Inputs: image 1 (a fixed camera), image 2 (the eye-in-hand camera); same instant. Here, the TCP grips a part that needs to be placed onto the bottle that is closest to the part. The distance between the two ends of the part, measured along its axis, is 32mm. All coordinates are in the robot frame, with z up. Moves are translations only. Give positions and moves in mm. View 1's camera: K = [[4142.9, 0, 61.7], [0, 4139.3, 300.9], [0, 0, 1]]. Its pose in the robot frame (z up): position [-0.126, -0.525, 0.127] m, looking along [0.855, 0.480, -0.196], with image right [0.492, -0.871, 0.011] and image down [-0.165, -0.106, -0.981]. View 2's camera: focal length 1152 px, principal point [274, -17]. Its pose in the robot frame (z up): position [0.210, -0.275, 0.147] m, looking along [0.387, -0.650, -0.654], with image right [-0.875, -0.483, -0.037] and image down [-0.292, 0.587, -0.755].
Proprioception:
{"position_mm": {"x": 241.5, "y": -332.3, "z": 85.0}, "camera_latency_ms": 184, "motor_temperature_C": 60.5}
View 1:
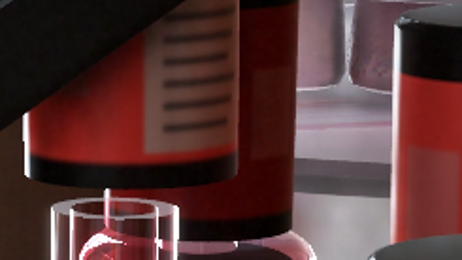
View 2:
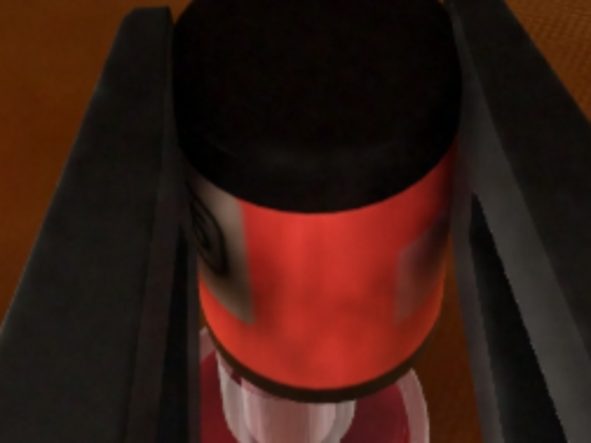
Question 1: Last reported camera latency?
184 ms
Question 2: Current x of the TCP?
241.5 mm
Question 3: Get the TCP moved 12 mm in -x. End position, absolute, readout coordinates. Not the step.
{"x": 229.5, "y": -332.3, "z": 85.0}
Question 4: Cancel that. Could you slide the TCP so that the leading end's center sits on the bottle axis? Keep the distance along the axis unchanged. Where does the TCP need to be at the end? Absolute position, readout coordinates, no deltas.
{"x": 243.7, "y": -329.3, "z": 85.0}
